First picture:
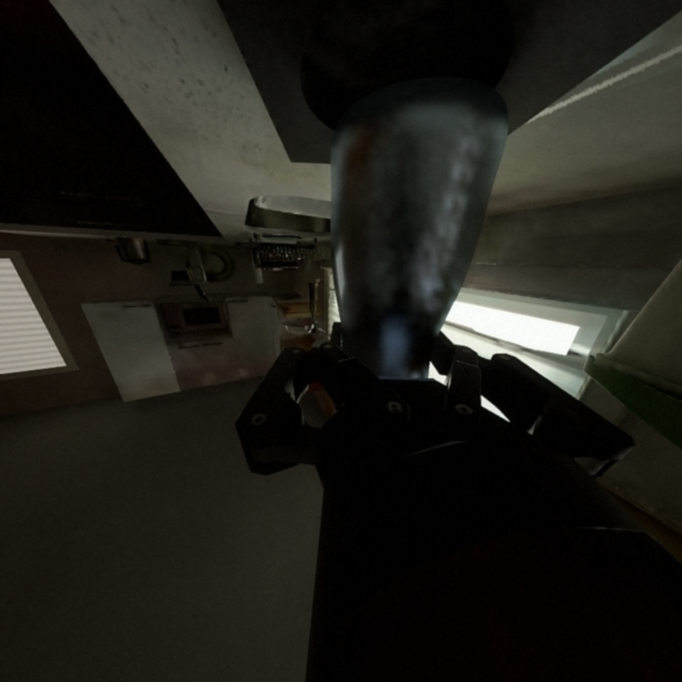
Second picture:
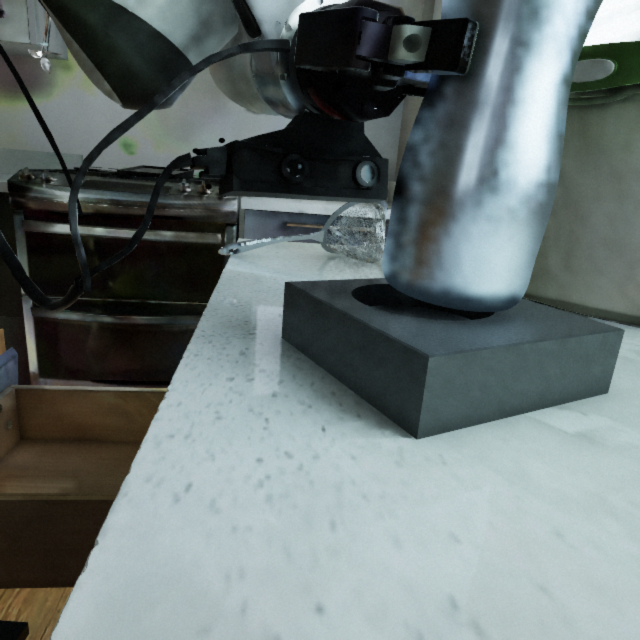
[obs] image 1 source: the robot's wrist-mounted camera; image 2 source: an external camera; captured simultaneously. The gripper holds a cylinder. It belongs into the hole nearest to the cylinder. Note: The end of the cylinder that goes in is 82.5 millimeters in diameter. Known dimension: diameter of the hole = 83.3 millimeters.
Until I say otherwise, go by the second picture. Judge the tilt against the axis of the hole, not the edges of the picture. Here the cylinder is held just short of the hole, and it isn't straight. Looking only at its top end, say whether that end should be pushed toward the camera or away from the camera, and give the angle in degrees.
Away from the camera, 3.6°
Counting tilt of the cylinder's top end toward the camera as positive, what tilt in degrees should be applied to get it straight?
-3.6°
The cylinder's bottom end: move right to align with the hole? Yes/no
No
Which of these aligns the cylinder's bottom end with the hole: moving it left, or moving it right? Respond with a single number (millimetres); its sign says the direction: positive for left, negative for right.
14.3
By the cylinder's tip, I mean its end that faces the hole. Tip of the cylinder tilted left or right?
Left
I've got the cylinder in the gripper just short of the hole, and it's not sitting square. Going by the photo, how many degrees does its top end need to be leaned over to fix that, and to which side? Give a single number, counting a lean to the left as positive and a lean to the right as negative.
4.4°
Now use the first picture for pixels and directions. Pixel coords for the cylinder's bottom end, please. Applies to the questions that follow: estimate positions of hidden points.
(413, 125)
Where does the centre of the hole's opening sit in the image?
(395, 92)
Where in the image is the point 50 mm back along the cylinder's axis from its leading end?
(398, 238)
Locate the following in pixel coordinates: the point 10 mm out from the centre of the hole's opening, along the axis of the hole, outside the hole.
(392, 122)
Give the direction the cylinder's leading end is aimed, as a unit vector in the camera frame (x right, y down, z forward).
[0.02, -0.89, -0.46]
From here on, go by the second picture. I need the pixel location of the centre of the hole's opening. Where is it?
(421, 299)
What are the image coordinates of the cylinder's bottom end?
(448, 290)
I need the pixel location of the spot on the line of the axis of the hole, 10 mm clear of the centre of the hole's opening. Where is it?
(424, 283)
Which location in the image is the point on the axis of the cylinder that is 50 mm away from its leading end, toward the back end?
(469, 204)
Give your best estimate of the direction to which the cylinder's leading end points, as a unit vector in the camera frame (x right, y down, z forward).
[-0.14, 0.92, 0.36]
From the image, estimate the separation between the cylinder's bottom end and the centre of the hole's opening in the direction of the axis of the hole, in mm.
7.2 mm
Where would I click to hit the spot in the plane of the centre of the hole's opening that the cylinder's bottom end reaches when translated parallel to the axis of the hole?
(446, 301)
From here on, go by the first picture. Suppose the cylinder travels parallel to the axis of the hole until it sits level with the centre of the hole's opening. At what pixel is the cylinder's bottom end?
(416, 106)
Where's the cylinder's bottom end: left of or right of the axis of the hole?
Right
